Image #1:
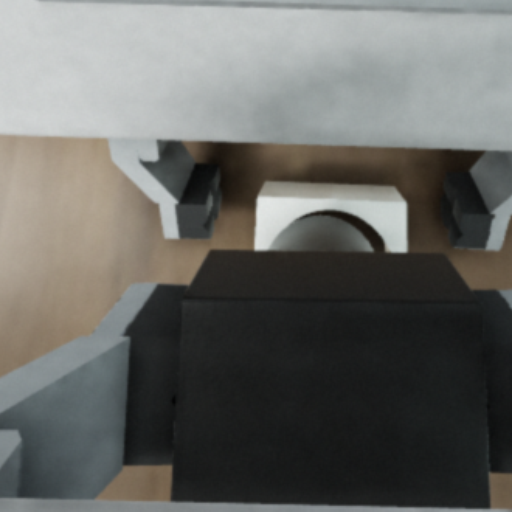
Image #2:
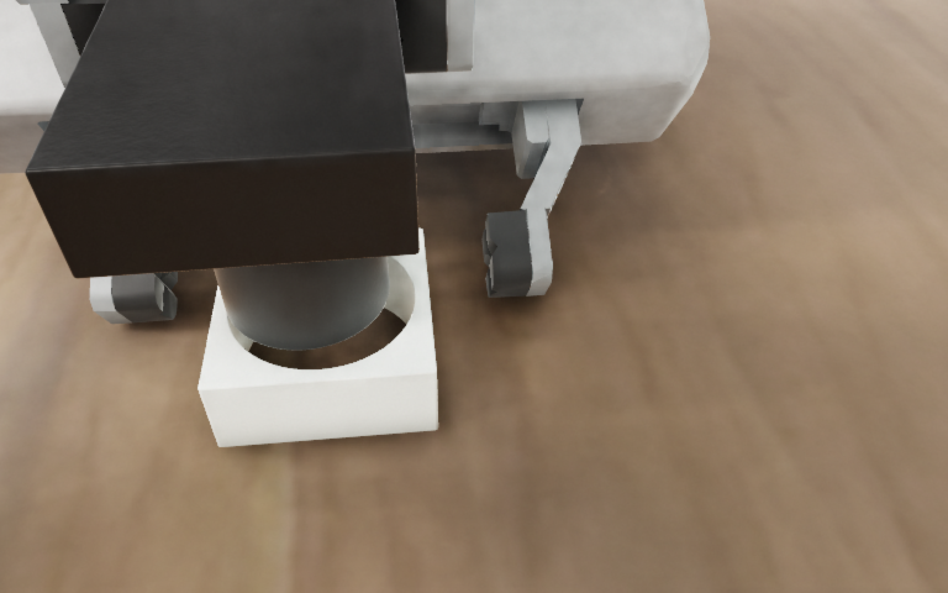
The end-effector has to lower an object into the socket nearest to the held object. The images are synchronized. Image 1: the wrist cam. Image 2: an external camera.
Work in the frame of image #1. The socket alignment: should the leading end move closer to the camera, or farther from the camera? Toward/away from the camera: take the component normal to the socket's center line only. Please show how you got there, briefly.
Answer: Image #1: leading end at [320, 277], socket at [329, 280]
Image #2: leading end at [308, 290], socket at [322, 299]
Let g be the gap along the axis, d the offset away from image #1's camera, and s the offset to the right in image #1
s ≈ -2.8 mm
In image #1 it looks -1.1 mm out along the axis: 0.42 g + 0.91 d + 0.02 s = -1.1
In image #2 it looks 2.4 mm out along the axis: 0.73 g - 0.68 d - 0.03 s = 2.4
Solving: g = 1.5 mm, d = -1.8 mm
Final answer: Farther
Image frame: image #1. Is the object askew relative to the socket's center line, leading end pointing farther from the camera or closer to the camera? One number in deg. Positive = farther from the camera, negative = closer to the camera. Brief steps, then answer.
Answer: If it were straight, the object would be seen about 24° from end-on
It's seen about 25° from end-on
Its rear end leans 25 - 24 = 1° farther from the camera, so its leading end points closer to the camera
Final answer: -1
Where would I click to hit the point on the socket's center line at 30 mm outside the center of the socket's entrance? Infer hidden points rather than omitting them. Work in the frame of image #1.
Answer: [335, 345]
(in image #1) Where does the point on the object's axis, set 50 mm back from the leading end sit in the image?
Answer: [325, 418]
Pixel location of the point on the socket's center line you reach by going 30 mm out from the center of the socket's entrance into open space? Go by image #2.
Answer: [304, 188]
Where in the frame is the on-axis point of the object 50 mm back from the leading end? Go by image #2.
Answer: [271, 86]
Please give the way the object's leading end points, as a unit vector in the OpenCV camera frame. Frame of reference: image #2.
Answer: [-0.02, 0.71, 0.70]
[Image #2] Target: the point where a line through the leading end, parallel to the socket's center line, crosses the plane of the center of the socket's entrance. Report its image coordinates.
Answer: [309, 295]
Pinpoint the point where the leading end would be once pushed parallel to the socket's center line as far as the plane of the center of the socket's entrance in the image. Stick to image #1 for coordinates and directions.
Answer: [320, 274]
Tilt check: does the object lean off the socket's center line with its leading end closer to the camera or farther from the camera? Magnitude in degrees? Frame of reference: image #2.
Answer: Farther, 1°
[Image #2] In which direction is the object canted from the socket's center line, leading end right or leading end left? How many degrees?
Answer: 0°
